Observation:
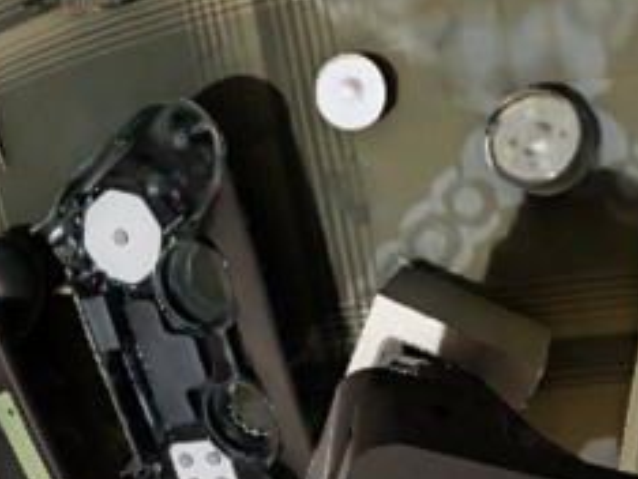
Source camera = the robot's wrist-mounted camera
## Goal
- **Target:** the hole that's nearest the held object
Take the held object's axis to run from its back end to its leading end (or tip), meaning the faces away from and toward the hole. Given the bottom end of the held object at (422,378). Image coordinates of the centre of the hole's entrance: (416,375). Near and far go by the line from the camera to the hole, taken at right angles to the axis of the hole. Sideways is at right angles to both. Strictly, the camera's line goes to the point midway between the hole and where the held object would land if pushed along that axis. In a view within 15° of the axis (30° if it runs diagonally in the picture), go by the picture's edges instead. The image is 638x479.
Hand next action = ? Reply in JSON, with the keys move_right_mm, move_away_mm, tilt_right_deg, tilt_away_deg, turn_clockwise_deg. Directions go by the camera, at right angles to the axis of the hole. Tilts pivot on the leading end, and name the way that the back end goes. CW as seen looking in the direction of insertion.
{"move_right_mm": -1.8, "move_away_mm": 0.2, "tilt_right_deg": 0, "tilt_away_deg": 0, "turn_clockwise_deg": 14}
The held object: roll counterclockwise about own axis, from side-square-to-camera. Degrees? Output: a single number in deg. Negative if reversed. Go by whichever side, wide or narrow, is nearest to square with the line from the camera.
+19
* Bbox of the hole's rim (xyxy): [370, 335, 464, 414]
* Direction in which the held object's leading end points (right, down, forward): [0.20, -0.40, 0.89]
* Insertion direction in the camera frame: [0.19, -0.40, 0.90]
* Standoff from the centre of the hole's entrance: 0.4 mm
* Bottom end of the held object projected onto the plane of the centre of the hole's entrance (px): (423,377)
